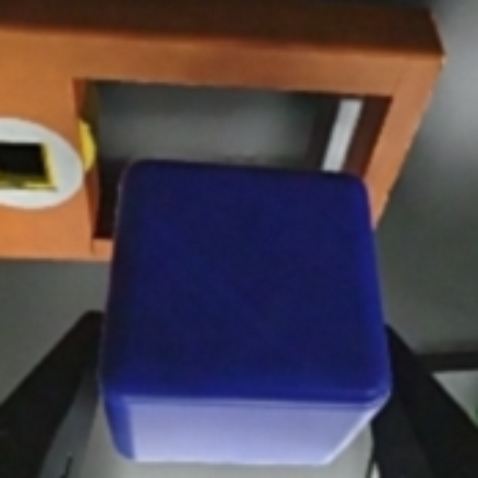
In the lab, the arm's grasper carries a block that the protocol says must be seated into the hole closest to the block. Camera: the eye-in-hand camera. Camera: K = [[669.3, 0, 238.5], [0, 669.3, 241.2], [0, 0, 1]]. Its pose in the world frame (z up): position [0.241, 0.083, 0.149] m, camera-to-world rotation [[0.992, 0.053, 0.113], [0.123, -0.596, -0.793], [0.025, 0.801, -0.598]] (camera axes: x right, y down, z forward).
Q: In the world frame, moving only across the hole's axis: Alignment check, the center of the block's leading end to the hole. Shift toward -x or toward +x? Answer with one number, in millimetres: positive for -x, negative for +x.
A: 2
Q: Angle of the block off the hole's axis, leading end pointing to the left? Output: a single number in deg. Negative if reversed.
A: -2
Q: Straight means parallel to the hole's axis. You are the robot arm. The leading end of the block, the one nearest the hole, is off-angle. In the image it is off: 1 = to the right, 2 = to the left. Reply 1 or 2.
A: 1
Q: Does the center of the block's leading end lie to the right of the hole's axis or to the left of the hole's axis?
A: right
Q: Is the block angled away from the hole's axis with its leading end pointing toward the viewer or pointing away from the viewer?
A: toward
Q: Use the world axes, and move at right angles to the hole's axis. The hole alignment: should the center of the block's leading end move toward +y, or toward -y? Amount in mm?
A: 0 mm
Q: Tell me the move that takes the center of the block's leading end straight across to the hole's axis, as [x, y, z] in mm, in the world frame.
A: [-2.3, -0.3, 0.0]
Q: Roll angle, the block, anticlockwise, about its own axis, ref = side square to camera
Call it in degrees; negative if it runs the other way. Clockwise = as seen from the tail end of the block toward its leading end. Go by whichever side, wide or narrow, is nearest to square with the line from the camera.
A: -6
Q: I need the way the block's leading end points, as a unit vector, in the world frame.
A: [0.01, 0.10, -1.00]
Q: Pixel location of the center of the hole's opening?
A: [224, 176]
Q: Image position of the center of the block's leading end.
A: [237, 220]
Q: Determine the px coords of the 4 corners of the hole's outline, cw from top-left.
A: [70, 78], [391, 96], [337, 247], [91, 238]
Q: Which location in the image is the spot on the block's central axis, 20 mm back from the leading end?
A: [237, 318]
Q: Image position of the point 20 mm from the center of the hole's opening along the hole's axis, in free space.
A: [225, 258]
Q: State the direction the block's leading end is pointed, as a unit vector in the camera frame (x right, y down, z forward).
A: [0.00, -0.85, 0.52]
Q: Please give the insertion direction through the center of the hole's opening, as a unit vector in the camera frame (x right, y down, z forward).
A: [-0.03, -0.80, 0.60]
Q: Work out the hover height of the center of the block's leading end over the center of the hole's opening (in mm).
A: 11
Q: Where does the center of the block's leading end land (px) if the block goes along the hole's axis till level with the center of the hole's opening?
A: [236, 175]
